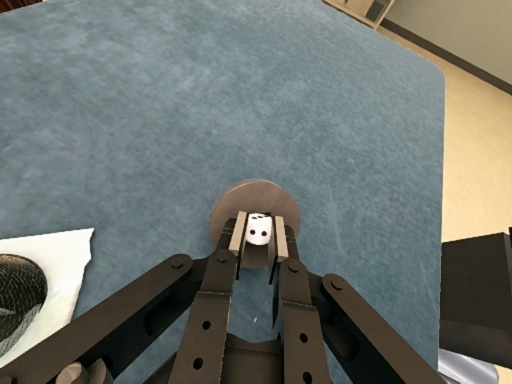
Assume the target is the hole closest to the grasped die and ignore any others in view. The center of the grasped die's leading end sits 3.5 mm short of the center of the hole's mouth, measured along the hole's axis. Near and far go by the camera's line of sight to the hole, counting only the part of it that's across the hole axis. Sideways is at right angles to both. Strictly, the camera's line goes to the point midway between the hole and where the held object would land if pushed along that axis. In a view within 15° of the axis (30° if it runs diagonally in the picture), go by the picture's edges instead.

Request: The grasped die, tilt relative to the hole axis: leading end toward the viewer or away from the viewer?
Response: Away

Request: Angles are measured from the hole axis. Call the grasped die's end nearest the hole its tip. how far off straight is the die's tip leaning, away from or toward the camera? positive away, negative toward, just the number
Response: +10°

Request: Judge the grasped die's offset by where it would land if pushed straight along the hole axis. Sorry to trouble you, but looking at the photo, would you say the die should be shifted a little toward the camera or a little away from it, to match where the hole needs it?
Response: away

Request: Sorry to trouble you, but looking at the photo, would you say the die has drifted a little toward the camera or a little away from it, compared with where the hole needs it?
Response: toward

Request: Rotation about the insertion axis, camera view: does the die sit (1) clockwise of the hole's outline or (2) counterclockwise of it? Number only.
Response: 1

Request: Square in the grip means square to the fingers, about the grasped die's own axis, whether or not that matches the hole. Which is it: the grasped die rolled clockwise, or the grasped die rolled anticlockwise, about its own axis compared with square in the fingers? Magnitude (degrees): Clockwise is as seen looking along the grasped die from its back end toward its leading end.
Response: 0 deg

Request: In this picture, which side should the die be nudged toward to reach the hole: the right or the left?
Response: It should be nudged toward the left.

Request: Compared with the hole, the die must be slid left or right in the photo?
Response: Left

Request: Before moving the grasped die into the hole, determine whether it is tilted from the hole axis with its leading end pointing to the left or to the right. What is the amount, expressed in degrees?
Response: Right, 10 deg

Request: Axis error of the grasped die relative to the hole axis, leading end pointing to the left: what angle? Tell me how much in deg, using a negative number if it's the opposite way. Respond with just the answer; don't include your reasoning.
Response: -10
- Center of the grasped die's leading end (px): (258, 224)
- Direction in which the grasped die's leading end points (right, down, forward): [0.04, -0.16, 0.99]
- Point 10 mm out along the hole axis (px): (260, 233)
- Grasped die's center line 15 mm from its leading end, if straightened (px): (263, 233)
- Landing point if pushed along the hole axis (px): (257, 222)
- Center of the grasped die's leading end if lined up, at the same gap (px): (258, 229)
